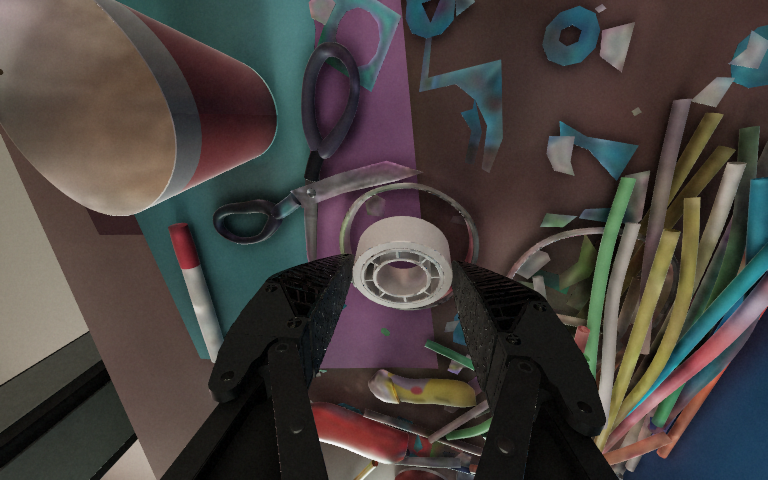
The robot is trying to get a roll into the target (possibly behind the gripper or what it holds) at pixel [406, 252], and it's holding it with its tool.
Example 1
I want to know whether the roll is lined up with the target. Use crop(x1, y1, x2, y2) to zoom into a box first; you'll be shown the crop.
crop(250, 80, 530, 360)
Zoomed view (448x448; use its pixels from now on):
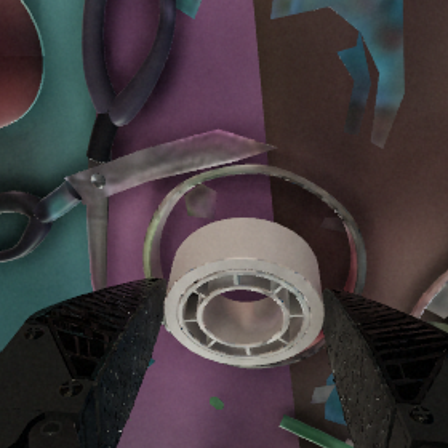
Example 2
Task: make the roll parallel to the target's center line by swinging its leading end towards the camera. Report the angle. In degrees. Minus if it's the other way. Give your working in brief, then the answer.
If it were straight, the roll would be seen about 26° from end-on
It's seen about 43° from end-on
Its back end leans 43 - 26 = 17° farther from the camera, so its leading end points closer to the camera
=> -17
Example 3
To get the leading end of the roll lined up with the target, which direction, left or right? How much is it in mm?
1.8 mm right
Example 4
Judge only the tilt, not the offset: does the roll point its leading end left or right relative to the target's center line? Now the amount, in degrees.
8 degrees left
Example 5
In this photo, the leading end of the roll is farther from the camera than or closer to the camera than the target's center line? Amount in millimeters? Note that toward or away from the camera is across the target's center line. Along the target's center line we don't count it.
5.5 mm closer
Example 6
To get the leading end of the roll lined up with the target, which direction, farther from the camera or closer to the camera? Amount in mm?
5.5 mm farther
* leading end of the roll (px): (244, 275)
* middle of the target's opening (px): (249, 275)
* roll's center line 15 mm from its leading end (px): (243, 306)
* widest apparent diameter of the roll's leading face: 146 px
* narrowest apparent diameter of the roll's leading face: 106 px
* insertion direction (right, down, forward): [0.17, -0.38, 0.91]
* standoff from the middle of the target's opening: 12.3 mm
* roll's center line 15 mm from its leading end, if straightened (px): (239, 295)
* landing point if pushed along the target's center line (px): (248, 262)
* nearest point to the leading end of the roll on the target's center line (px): (246, 290)
